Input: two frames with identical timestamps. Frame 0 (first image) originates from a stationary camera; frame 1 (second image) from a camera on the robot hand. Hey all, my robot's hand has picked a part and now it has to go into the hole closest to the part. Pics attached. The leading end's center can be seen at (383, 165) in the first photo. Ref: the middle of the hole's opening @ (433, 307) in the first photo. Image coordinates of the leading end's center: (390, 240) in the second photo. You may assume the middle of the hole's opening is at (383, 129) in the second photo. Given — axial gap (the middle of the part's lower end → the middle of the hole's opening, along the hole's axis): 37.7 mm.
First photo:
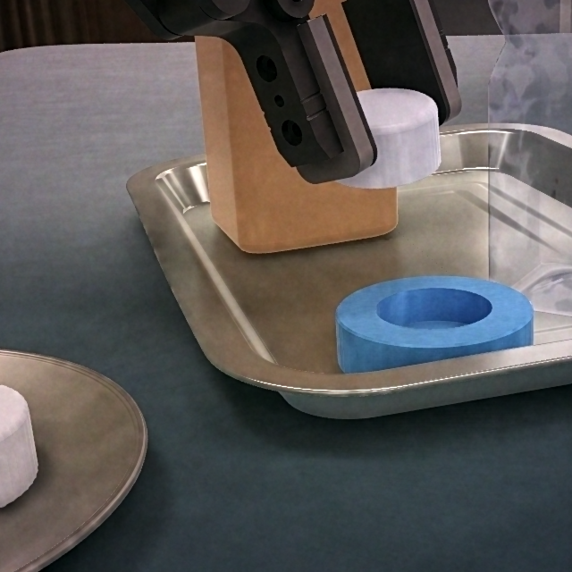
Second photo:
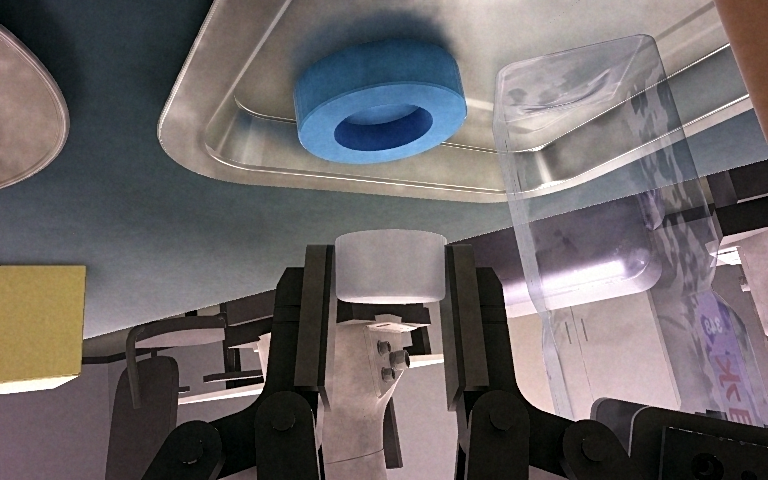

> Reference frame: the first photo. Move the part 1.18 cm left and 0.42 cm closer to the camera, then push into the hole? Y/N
No. That move goes the wrong way. Swing the part's tail end 10° farther from the camera, pivoting on its leading end. Shift the part 1.18 cm right and 0.42 cm closer to the camera. Then slide it straight in.

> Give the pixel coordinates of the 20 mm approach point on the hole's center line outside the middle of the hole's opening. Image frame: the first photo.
(431, 234)

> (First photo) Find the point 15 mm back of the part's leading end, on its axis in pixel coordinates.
(379, 109)

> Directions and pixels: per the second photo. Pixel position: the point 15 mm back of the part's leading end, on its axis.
(391, 296)

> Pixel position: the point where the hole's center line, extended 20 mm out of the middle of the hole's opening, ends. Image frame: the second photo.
(394, 190)

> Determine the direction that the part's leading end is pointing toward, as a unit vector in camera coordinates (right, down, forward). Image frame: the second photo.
[0.00, -0.98, 0.18]

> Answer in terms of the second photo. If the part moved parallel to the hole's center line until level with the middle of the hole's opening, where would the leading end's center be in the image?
(370, 112)

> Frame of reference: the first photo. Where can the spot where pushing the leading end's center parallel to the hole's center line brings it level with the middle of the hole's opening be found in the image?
(388, 303)
